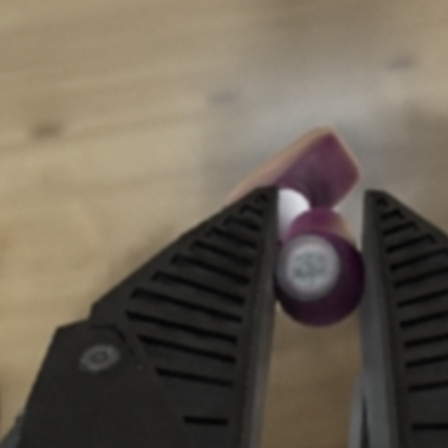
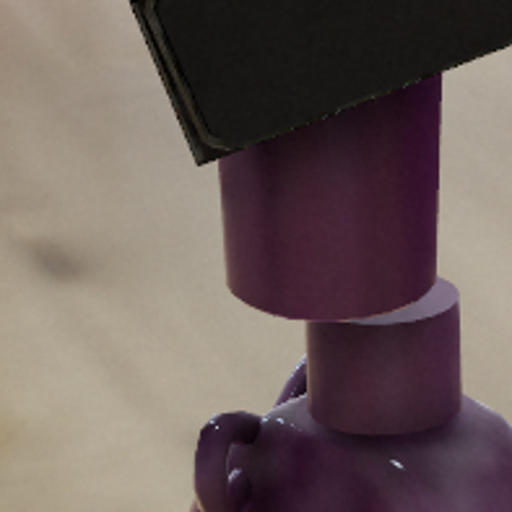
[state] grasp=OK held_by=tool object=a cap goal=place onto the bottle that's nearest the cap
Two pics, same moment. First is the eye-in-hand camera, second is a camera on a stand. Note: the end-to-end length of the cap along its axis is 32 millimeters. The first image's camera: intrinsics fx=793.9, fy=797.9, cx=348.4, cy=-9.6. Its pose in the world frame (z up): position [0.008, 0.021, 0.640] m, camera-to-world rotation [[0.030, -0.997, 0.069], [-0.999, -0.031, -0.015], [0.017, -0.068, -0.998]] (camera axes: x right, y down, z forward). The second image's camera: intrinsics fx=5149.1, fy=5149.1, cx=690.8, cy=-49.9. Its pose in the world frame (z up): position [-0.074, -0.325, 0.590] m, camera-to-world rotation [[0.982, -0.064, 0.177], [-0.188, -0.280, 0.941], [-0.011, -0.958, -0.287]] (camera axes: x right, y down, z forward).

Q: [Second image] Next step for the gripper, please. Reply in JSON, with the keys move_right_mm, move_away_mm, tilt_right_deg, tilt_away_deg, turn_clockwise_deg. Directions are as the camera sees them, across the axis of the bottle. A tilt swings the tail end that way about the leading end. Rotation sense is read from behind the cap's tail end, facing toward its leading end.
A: {"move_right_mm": 3.6, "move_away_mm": 8.5, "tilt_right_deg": -1, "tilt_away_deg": 1, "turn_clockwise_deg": 0}
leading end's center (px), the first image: [319, 241]
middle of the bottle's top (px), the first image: [284, 215]
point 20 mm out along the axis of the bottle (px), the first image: [278, 236]
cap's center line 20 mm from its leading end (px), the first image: [319, 265]
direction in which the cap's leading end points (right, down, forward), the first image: [-0.04, 0.08, 1.00]
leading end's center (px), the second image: [331, 285]
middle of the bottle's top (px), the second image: [381, 296]
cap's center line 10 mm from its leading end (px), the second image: [329, 155]
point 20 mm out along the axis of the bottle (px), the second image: [373, 39]
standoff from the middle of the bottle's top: 0.0041 m
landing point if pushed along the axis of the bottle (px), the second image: [333, 339]
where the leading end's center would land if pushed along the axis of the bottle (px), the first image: [319, 237]
